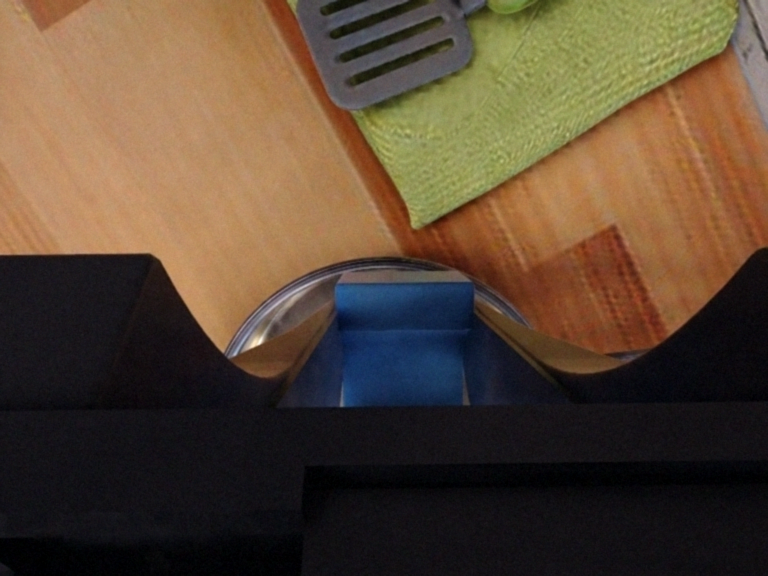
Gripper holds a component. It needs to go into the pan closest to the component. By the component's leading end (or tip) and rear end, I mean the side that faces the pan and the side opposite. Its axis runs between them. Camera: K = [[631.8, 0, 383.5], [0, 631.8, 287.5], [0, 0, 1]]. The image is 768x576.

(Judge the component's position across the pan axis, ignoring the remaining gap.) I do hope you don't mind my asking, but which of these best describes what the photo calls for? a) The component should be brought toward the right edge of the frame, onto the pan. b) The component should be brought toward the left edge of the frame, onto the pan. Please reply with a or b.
b

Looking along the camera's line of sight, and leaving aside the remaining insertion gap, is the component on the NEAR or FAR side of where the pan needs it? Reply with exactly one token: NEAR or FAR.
NEAR

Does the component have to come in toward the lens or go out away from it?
out

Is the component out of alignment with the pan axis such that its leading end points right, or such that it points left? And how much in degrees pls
1° left

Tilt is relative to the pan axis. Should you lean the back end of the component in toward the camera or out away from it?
away

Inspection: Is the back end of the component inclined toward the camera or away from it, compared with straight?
The back end is inclined 6° toward the camera.

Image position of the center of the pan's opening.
(386, 433)

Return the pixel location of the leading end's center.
(401, 384)

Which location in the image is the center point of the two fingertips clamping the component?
(397, 312)

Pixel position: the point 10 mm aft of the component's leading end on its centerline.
(403, 395)

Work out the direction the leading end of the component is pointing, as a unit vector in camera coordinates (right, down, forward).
[0.00, -0.12, 0.99]

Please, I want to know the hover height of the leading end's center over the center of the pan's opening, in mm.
5.3

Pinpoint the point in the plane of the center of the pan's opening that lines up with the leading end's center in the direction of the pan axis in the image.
(401, 377)
